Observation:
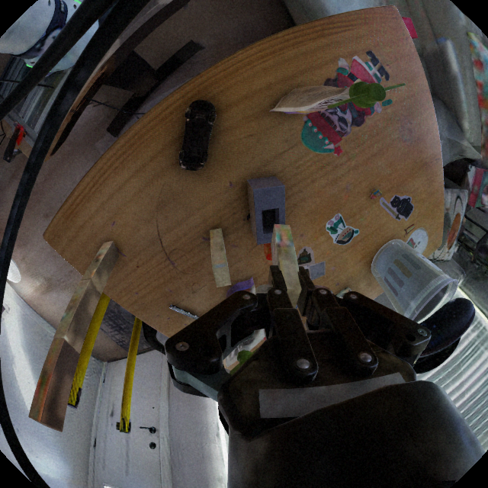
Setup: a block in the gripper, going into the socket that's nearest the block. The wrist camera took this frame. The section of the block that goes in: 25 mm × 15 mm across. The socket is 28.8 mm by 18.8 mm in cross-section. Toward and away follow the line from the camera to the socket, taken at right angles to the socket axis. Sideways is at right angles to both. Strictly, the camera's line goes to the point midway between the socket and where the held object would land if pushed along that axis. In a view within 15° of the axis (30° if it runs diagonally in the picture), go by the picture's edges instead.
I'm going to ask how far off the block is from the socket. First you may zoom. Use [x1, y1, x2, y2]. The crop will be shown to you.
[220, 190, 350, 320]
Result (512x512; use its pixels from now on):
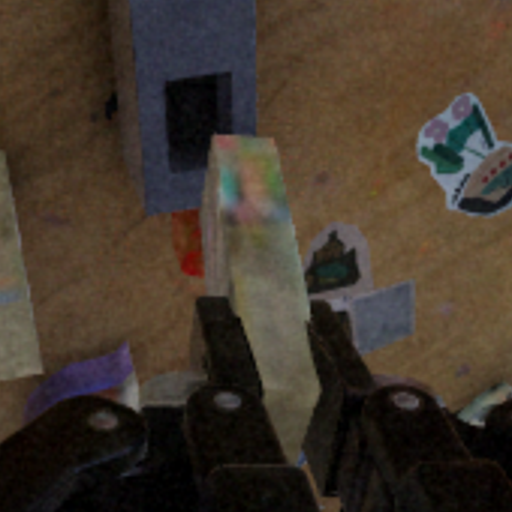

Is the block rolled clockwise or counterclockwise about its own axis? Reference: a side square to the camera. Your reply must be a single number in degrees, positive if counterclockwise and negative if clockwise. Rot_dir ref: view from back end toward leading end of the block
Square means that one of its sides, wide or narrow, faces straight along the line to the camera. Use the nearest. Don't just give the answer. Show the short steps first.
Across its leading end, its midline runs from [205, 175] to [266, 178]
Square to the camera, that would run from [205, 181] to [266, 172]
So it's rolled about 15° clockwise
So: -15

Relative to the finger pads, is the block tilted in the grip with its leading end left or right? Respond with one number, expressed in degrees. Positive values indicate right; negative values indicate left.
1

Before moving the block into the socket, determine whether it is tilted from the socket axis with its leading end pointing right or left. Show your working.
Leading end at [235, 176]
50 mm back along its center line: [258, 329]
If it were straight, that would be at [309, 303]
The difference has a component of 57.1 px left
At about 5.05 px/mm, that's 57.1 / 5.05 = 11.3 mm
Its back end leans asin(11.3 / 50) = 13° that way, so its leading end points right
So: right

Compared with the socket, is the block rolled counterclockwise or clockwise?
clockwise

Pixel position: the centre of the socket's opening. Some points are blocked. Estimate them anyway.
[200, 123]

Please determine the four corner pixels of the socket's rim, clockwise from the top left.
[163, 81], [232, 71], [234, 163], [169, 174]

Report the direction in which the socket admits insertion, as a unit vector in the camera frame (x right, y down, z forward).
[-0.16, -0.53, 0.83]

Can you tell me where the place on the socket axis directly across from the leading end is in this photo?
[233, 180]
